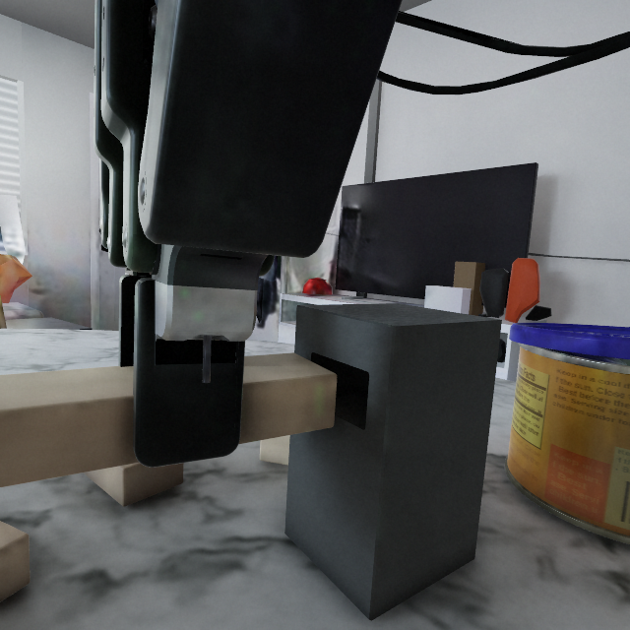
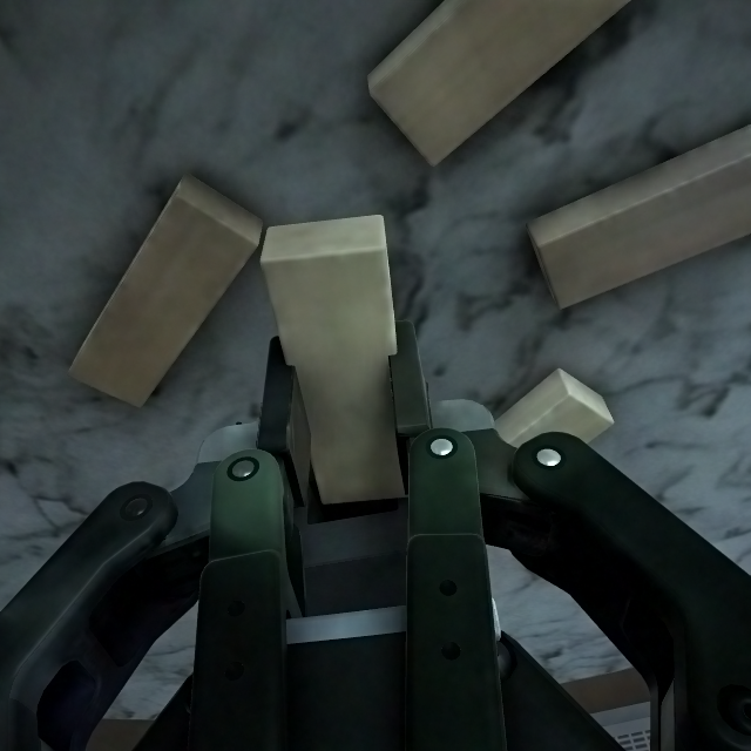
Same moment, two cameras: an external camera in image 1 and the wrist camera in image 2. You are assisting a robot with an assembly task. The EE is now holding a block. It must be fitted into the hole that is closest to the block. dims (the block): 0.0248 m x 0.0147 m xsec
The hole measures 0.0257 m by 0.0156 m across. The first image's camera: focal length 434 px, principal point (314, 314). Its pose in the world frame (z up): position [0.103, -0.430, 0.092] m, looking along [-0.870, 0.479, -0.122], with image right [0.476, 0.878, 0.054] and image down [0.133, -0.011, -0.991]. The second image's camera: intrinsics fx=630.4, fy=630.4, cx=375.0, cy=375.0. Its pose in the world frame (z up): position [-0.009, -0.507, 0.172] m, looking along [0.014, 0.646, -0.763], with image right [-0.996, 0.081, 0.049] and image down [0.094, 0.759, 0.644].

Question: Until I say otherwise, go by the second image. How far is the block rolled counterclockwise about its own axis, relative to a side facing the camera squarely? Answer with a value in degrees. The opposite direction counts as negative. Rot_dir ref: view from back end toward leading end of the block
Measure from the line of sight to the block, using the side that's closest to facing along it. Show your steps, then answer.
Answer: Across its leading end, its midline runs from (322, 485) to (411, 477)
Square to the camera, that would run from (323, 489) to (410, 473)
So it's rolled about 7° clockwise
Answer: -7

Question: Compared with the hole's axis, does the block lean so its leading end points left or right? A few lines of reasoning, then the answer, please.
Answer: Leading end at (367, 481)
50 mm back along its center line: (341, 337)
If it were straight, that would be at (319, 341)
The difference has a component of 21.8 px right
At about 4.4 px/mm, that's 21.8 / 4.4 = 5.0 mm
Its back end leans asin(5.0 / 50) = 6° that way, so its leading end points left
Answer: left

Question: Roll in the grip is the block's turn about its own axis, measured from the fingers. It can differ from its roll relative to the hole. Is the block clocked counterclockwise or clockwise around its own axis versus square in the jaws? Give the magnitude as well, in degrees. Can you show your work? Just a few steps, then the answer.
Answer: Across its leading end, its midline runs from (322, 485) to (411, 477)
Square in the fingers, that would run from (322, 486) to (411, 476)
So it's rolled about 1° clockwise
Answer: 1° clockwise
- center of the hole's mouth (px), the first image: (336, 388)
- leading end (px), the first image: (313, 386)
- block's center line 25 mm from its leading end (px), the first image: (228, 397)
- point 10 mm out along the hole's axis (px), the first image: (306, 393)
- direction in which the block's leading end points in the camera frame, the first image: [0.87, -0.02, 0.50]
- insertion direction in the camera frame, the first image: [0.81, -0.03, 0.59]
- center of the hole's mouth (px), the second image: (352, 495)
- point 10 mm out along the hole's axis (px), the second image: (343, 472)
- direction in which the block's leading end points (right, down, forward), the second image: [0.11, 0.76, 0.64]
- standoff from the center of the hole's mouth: 4.1 mm
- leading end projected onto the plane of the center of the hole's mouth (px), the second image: (370, 490)
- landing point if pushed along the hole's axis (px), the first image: (324, 385)

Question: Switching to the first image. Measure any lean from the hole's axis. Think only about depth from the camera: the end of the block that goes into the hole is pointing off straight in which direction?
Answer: Toward the camera

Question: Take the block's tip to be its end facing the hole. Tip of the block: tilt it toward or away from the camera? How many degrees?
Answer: Away, 6°
